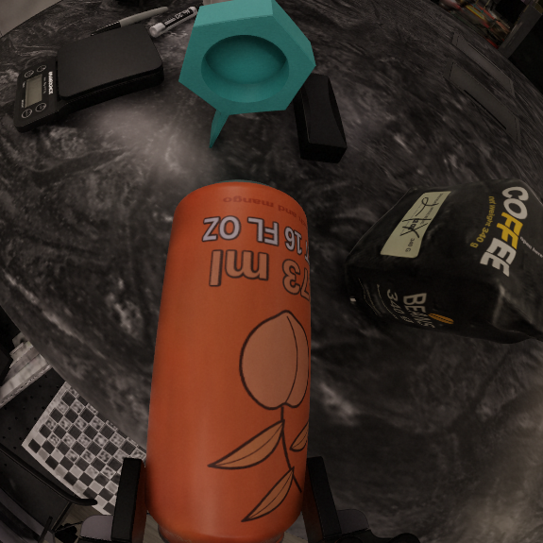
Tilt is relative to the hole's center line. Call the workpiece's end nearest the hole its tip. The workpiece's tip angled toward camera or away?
away
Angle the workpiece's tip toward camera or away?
toward
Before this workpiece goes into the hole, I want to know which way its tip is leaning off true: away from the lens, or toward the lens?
Away from the lens
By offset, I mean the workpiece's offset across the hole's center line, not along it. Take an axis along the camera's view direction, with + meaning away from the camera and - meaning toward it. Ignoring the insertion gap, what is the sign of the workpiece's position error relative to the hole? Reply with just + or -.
-
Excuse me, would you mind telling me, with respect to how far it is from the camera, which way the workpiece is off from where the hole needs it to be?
Too near the camera
